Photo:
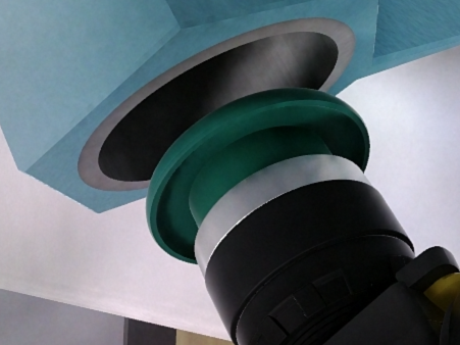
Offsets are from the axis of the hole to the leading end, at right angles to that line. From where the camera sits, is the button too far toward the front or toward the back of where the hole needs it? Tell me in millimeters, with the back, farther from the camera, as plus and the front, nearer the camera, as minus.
+3 mm
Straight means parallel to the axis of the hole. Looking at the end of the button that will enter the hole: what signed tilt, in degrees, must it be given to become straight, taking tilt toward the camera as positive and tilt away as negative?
21°
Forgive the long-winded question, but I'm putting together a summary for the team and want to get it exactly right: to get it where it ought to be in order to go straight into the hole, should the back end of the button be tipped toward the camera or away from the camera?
Away
